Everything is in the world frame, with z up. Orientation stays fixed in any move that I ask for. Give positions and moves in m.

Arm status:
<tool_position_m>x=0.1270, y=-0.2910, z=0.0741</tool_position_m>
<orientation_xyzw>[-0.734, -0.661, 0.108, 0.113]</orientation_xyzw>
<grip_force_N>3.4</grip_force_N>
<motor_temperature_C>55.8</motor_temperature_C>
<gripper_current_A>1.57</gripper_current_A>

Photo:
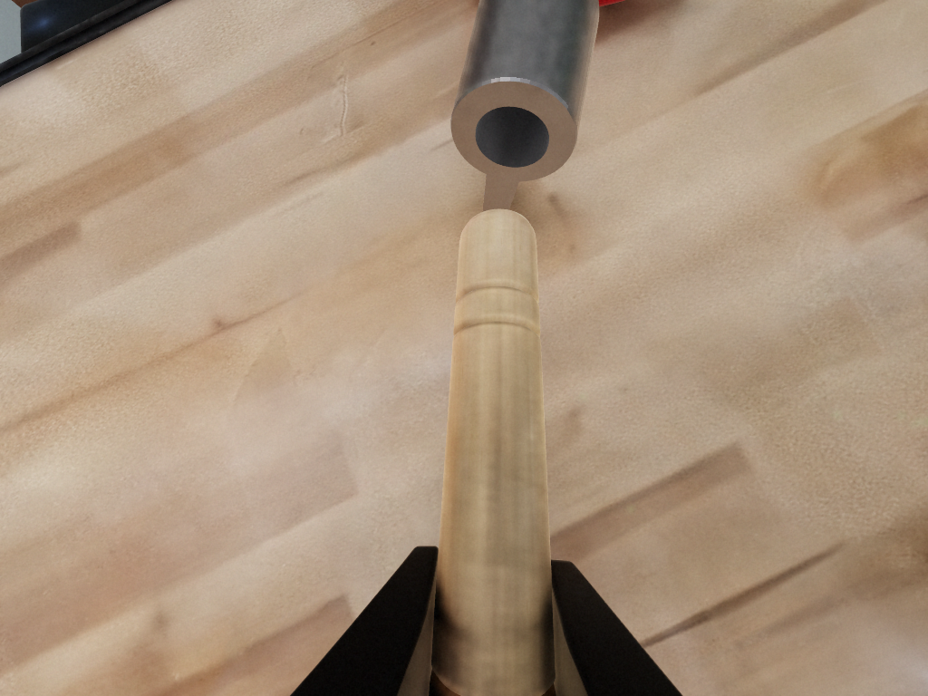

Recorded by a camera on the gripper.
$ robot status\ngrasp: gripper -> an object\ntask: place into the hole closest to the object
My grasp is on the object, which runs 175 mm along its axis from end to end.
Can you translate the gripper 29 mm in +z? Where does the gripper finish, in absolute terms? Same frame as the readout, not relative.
x=0.1270, y=-0.2910, z=0.1031
